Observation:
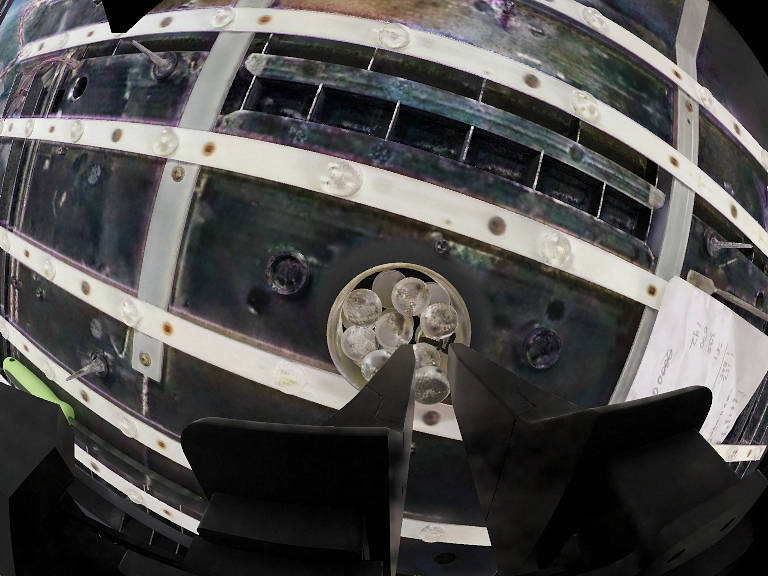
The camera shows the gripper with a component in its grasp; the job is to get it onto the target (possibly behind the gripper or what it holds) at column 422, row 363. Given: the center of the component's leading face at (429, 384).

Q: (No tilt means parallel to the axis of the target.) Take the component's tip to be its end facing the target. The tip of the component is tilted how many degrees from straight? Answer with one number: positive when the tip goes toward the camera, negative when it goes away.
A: +10°

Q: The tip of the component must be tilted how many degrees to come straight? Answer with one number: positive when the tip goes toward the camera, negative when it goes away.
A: -10°

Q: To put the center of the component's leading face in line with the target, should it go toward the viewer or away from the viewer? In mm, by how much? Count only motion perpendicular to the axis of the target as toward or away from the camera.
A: 0.3 mm toward
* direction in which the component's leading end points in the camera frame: [0.03, -0.30, 0.95]
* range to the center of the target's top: 14.0 cm
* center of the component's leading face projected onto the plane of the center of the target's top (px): (423, 363)
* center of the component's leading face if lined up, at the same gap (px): (427, 384)
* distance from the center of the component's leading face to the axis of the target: 0.5 mm
